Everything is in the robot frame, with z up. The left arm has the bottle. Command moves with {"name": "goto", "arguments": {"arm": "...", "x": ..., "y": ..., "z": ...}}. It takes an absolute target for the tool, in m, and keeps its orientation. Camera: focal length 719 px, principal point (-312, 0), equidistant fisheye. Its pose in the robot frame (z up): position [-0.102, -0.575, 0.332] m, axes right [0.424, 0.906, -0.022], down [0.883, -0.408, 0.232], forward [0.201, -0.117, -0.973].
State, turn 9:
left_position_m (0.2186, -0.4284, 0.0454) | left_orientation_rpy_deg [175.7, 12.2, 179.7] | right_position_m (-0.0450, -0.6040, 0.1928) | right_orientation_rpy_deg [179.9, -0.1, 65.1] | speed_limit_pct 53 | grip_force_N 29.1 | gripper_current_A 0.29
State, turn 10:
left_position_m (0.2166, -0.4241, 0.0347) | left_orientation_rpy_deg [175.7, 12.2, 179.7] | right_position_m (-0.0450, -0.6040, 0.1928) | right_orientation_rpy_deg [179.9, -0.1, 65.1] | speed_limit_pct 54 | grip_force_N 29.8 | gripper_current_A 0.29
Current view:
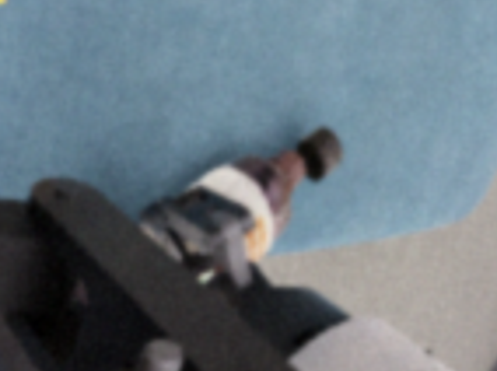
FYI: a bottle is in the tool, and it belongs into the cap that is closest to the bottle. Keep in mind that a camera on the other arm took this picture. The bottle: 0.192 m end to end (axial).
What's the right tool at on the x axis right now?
-0.0450 m

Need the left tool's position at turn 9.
(0.2186, -0.4284, 0.0454)

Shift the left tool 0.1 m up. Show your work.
Now at (0.2166, -0.4241, 0.0347)
Move by (0.0000, 0.0000, 0.1000)
x: 0.2166 + 0.0000 = 0.2166
y: -0.4241 + 0.0000 = -0.4241
z: 0.0347 + 0.1000 = 0.1347
Answer: {"name": "goto", "arguments": {"arm": "left", "x": 0.2166, "y": -0.4241, "z": 0.1347}}
